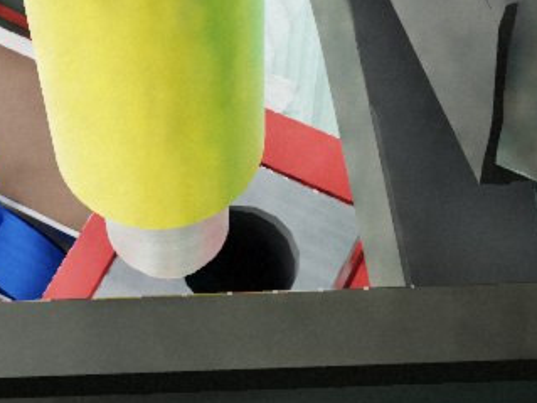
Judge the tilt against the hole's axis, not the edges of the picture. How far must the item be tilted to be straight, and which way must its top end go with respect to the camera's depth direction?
3 degrees, top end toward the camera
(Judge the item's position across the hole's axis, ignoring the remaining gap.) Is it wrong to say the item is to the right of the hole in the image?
Yes
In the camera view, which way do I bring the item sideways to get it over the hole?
To the right
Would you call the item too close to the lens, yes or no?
Yes
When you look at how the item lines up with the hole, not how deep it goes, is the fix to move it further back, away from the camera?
Yes
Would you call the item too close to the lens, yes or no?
Yes
